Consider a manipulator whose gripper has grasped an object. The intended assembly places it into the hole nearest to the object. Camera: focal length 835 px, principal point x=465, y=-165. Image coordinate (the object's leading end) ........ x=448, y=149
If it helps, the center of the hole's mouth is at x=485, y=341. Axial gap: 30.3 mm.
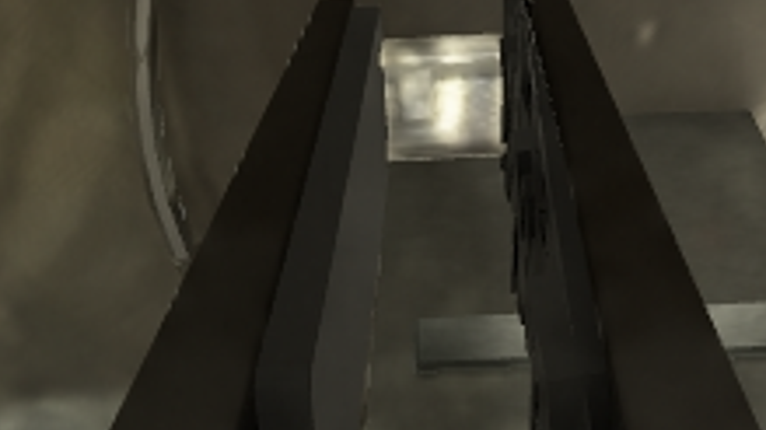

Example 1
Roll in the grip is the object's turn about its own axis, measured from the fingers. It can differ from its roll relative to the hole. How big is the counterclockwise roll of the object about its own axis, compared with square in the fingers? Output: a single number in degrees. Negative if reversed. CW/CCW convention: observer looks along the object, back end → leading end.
1

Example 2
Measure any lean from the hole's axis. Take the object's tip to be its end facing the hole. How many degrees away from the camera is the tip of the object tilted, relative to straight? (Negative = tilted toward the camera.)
-6°

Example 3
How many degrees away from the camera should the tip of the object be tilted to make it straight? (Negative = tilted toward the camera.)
6°

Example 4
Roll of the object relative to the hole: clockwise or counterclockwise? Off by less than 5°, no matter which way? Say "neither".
neither

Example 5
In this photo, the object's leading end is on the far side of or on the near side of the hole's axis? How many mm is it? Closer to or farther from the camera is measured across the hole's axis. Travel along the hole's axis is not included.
0 mm
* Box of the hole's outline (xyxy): [409, 312, 564, 373]
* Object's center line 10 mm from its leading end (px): x=444, y=68
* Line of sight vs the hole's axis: 39°
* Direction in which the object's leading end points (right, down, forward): [0.04, 0.97, 0.24]
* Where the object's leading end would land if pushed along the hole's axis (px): x=460, y=346
